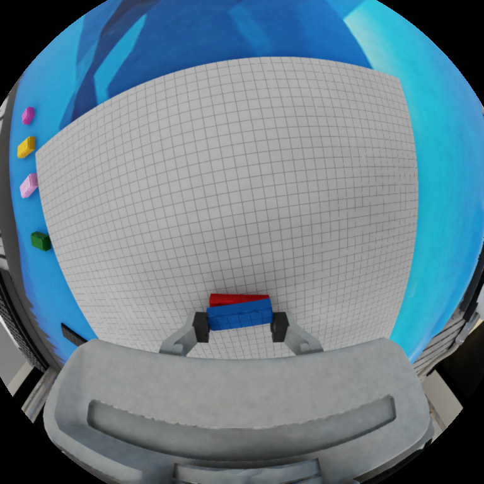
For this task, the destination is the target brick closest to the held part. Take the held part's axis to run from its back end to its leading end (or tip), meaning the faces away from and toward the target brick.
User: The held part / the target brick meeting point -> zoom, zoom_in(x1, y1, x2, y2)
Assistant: zoom_in(190, 270, 310, 390)
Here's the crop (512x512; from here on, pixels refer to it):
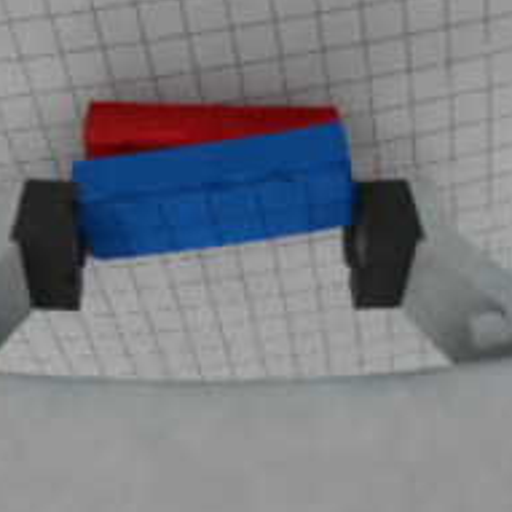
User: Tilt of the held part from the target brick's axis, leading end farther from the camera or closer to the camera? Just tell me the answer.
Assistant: closer
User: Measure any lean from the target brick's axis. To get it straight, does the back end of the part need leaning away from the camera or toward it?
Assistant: Toward the camera
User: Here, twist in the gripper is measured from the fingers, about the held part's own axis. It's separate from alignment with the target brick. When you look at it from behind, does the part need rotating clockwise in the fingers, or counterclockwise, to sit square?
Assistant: clockwise
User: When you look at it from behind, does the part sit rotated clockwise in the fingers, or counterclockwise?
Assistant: counterclockwise
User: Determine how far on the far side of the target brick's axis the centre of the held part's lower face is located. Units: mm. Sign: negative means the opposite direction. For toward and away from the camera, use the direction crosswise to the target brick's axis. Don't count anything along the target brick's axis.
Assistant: -2.8
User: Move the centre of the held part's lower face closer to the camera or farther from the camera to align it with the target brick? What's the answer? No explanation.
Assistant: farther
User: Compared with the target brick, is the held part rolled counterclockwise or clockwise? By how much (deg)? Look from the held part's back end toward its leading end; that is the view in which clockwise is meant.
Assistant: counterclockwise, 13°
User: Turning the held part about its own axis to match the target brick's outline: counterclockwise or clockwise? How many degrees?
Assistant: clockwise, 13°
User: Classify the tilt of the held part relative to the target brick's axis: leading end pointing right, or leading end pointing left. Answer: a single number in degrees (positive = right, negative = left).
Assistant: 0
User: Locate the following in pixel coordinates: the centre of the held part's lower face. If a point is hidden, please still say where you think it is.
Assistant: (213, 175)
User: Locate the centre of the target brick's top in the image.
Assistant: (212, 174)
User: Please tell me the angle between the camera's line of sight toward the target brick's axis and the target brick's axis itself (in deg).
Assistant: 39°
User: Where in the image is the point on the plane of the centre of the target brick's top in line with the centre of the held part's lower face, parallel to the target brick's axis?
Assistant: (212, 162)
